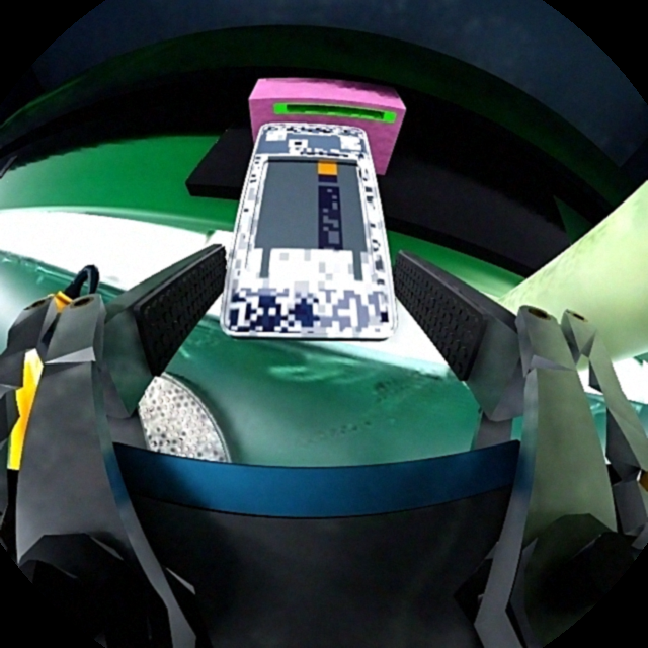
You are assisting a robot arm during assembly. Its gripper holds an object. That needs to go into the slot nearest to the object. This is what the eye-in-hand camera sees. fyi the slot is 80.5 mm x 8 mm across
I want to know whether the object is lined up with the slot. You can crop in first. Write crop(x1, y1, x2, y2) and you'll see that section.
crop(90, 10, 440, 360)
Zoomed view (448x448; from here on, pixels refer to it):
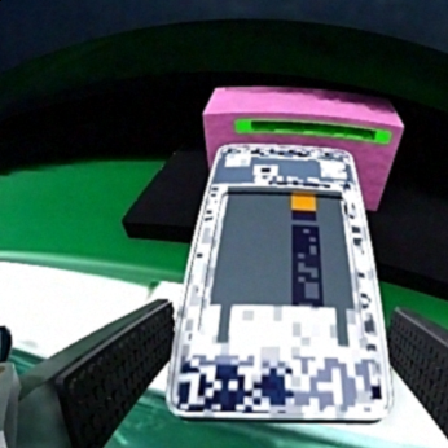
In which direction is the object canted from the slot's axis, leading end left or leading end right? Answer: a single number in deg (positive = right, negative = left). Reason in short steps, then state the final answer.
Leading end at [285, 149]
50 mm back along its center line: [283, 195]
If it were straight, that would be at [284, 196]
The difference has a component of 0.2 px left
At about 1.99 px/mm, that's 0.2 / 1.99 = 0.1 mm
Its back end leans asin(0.1 / 50) = 0° that way
Final answer: 0
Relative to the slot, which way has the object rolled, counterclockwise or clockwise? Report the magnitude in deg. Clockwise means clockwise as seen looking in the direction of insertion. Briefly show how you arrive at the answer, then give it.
Across its leading end, its midline runs from [225, 148] to [344, 154]
Matched to the slot, that would run from [225, 149] to [344, 154]
So it's rolled about 1° clockwise
Final answer: Clockwise, 1 degree
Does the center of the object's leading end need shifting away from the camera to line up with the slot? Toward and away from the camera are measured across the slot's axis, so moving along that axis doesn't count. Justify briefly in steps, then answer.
Leading end at [285, 149], slot at [314, 128]
Gap along the axis ≈ 22.9 mm
Pushed straight in, it lands at [285, 133]
Its miss has a component of 4.3 px away from the camera
Scale that way ≈ 1.26 px/mm
Offset = 4.3 / 1.26 = 3.4 mm
Final answer: No
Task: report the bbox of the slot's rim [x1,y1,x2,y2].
[251, 121, 376, 140]
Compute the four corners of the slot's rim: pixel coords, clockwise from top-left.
[251, 121], [376, 130], [374, 140], [251, 131]
